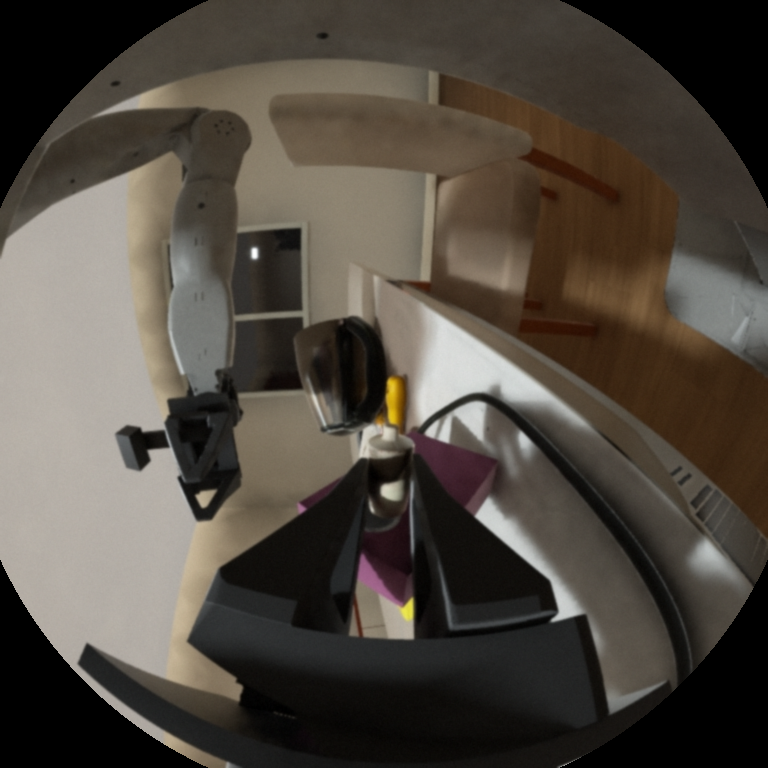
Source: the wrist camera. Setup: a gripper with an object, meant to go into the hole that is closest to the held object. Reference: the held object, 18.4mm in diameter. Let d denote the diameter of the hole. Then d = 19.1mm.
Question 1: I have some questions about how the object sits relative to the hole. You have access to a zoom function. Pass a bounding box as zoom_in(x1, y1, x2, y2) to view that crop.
zoom_in(290, 380, 470, 560)
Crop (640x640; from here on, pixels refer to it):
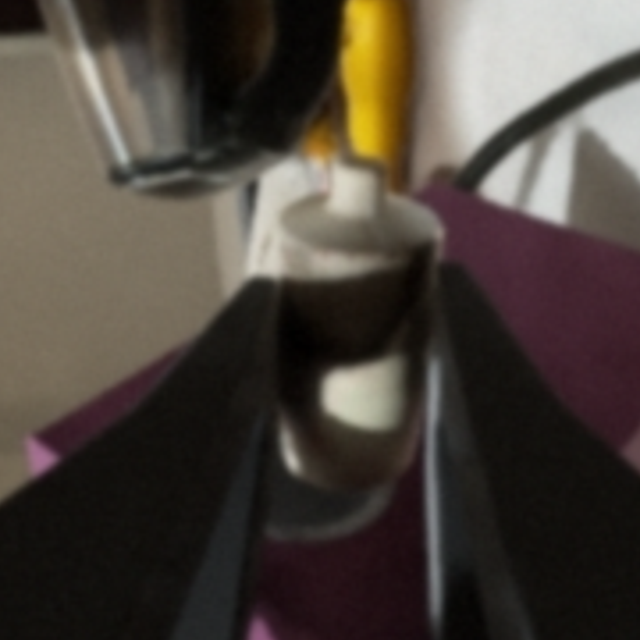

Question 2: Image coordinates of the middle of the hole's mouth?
(301, 472)

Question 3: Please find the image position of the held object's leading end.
(347, 455)

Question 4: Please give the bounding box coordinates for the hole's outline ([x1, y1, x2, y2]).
[223, 422, 379, 528]

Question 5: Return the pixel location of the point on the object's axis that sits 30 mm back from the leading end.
(358, 236)

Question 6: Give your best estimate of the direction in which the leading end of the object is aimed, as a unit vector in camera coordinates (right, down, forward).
[-0.03, 0.98, 0.22]

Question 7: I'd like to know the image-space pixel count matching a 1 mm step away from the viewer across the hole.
5.5

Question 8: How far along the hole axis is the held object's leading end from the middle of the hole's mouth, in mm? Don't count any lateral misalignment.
3.5 mm

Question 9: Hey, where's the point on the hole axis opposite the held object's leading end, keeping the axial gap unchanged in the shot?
(301, 452)

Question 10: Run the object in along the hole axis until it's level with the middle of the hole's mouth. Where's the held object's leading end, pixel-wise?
(346, 475)

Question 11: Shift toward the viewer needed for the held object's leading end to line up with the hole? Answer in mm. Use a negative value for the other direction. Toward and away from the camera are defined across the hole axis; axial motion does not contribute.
-0.4

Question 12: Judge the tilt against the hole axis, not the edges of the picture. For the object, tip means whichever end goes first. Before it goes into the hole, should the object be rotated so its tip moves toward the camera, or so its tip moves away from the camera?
It should be rotated so its tip moves away from the camera.

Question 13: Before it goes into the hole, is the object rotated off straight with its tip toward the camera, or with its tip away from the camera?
It's rotated with its tip toward the camera.

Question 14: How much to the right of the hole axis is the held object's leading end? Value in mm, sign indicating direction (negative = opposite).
5.6

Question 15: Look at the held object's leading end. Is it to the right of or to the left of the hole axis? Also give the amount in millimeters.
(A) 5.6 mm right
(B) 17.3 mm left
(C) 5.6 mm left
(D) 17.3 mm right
A
